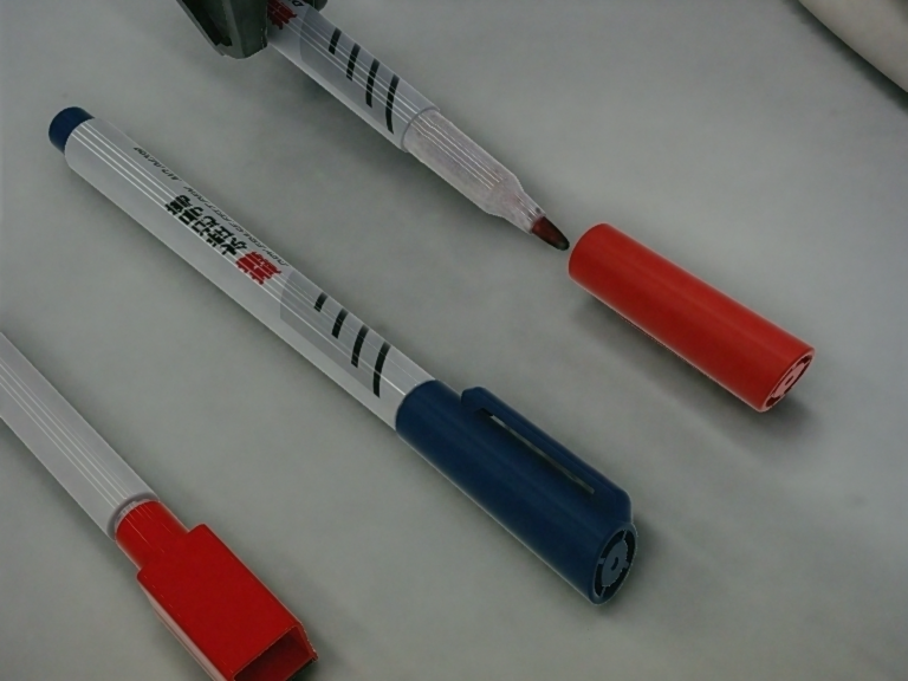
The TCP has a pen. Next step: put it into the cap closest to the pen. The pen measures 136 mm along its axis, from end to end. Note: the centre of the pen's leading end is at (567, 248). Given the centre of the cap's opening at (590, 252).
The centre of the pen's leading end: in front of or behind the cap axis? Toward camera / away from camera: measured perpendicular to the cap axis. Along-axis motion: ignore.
Behind
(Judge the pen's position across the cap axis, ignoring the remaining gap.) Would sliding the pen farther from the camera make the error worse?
Yes
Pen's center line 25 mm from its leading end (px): (464, 165)
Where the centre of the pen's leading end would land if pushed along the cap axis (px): (607, 273)
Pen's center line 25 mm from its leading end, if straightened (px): (469, 183)
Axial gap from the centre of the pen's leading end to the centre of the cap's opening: 9.3 mm
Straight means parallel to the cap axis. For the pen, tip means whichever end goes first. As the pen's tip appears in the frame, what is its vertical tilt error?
Tip tilted down
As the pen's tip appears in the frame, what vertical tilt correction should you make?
Tip tilted up
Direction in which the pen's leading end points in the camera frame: [0.70, 0.61, -0.37]
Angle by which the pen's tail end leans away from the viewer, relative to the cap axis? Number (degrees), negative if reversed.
-11
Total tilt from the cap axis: 12°
